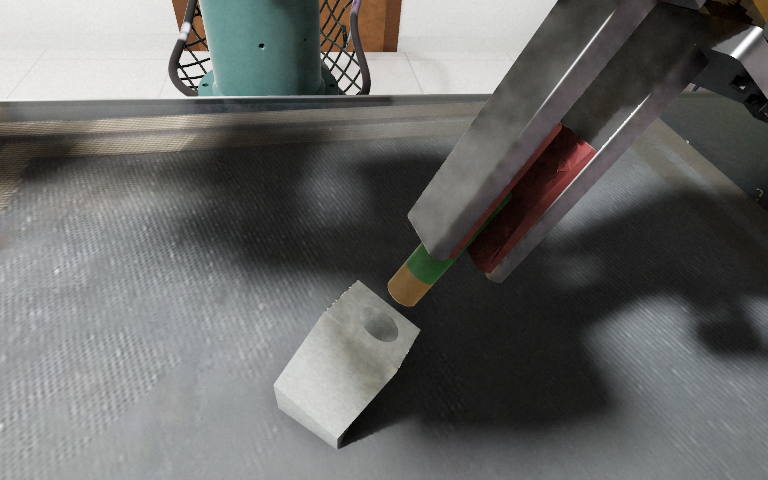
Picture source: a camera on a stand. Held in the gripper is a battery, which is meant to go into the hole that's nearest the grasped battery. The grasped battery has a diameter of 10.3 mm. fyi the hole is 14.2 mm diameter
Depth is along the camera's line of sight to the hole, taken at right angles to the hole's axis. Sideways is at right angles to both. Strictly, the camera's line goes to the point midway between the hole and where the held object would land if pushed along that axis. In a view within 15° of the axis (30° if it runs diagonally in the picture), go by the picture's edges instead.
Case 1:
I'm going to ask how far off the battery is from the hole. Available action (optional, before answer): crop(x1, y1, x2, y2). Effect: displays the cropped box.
crop(310, 230, 470, 390)
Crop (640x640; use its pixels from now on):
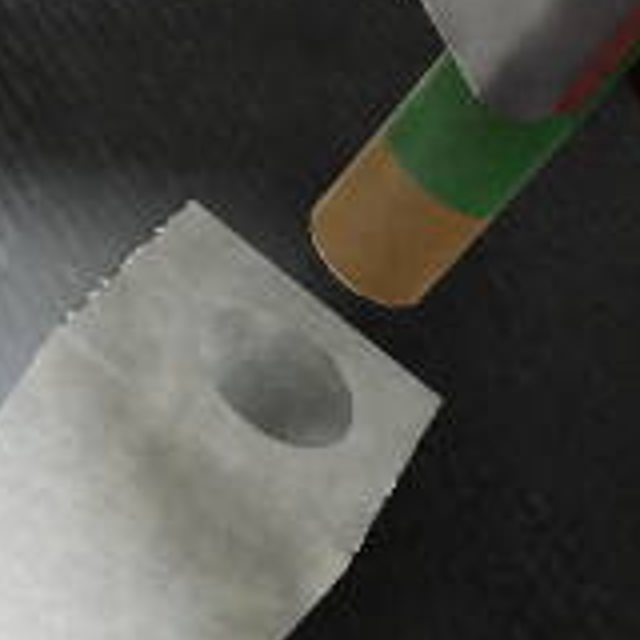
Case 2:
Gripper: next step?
Tilt the battery's tail end 2° left and 2° towards the camera, pivoting on its leading end. Move the battery 3 mm away from the camera. Then push it straight in.
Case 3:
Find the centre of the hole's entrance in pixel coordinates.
[278, 376]
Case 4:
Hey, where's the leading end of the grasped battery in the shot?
[354, 267]
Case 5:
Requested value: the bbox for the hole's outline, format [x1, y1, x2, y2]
[201, 308, 353, 449]
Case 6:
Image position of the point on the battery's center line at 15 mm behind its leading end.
[475, 128]
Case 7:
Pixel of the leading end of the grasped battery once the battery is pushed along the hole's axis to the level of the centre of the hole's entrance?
[256, 391]
